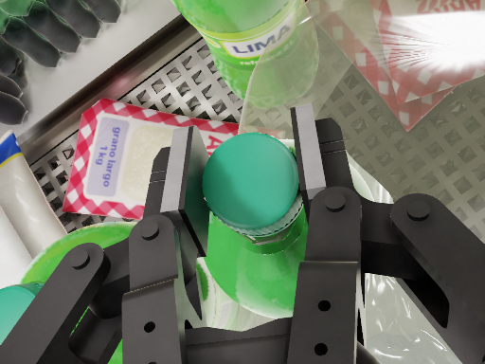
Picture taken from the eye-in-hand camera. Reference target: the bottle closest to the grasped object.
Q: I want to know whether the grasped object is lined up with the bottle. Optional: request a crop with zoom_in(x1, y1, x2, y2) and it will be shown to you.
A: zoom_in(180, 100, 370, 290)
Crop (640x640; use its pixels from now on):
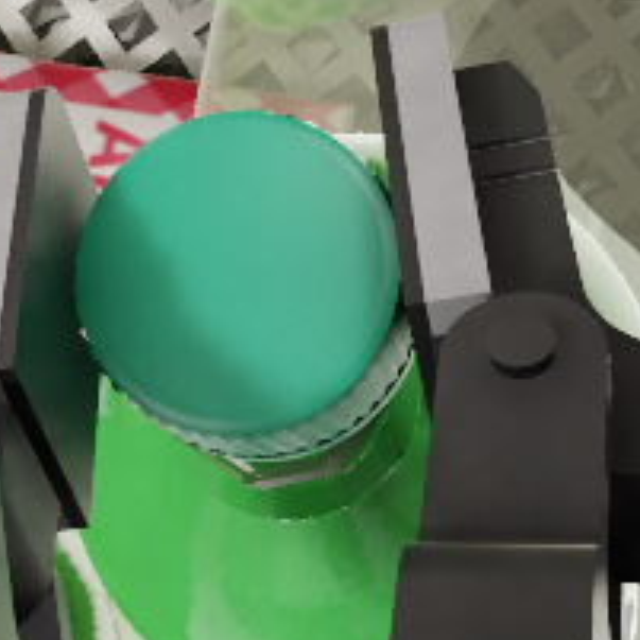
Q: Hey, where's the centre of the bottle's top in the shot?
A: [265, 373]
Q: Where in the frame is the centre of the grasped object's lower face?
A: [265, 301]
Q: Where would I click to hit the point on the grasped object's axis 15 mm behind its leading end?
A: [236, 271]
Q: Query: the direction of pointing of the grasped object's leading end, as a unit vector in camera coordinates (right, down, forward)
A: [0.20, 0.20, 0.96]
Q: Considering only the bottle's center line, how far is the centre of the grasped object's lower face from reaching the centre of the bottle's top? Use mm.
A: Unclear when looking along the axis: roughly 28 to 49 mm. A side view would help.
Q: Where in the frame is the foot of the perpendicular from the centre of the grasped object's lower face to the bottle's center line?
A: [210, 338]
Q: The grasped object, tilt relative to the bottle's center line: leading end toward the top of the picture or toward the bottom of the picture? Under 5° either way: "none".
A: none
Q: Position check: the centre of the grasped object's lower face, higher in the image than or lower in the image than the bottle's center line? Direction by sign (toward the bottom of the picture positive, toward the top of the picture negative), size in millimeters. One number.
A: -3
